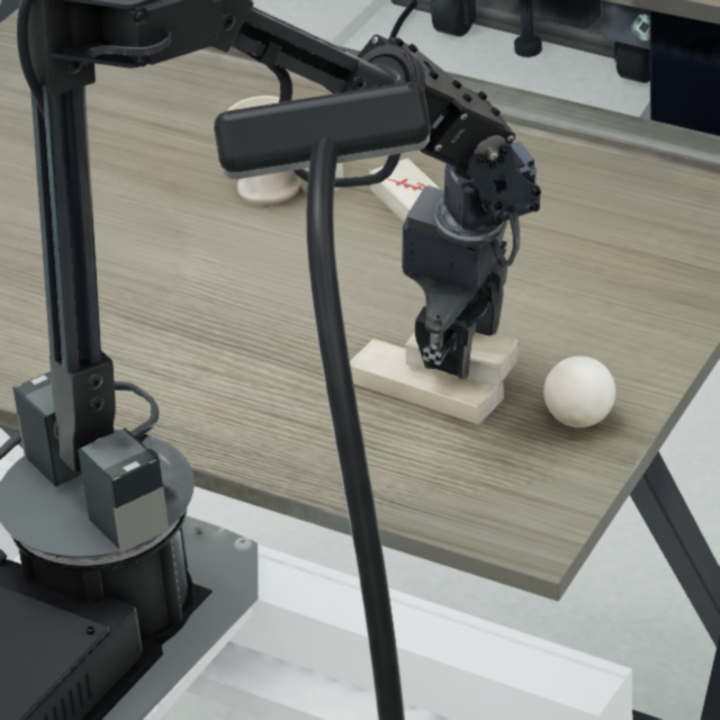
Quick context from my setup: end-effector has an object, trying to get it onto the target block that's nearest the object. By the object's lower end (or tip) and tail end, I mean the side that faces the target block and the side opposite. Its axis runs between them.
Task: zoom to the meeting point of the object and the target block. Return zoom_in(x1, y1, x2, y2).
zoom_in(200, 140, 620, 560)
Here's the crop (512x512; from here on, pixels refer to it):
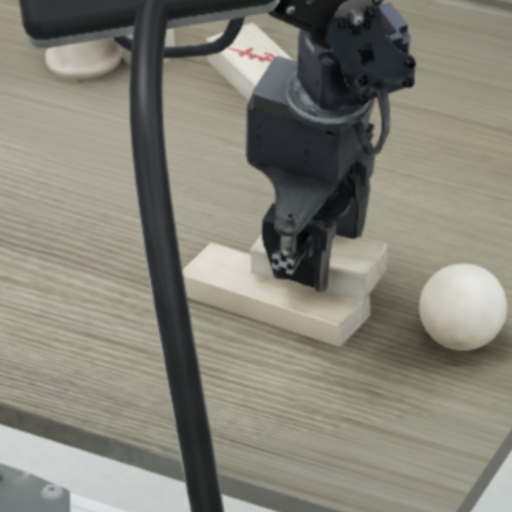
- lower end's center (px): (319,270)
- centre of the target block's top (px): (273,282)
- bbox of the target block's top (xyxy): [177, 241, 370, 325]
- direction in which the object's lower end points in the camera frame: [0.03, 0.80, 0.60]
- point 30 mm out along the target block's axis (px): (270,232)
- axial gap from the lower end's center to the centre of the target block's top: 2.1 mm
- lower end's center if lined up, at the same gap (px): (273,279)
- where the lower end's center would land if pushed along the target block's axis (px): (319,274)

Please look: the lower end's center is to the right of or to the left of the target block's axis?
right

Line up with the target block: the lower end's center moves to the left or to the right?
left

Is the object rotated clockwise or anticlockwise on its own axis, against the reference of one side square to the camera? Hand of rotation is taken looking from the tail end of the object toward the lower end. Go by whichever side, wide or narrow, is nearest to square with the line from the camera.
clockwise

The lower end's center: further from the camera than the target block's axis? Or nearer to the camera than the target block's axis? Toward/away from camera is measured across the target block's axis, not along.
further

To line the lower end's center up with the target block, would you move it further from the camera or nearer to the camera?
nearer

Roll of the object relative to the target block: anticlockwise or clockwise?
anticlockwise

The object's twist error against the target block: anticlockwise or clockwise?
The twist error is anticlockwise.

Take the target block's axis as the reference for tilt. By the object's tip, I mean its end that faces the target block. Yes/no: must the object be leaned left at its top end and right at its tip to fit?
yes

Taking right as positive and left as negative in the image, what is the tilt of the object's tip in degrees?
-2°
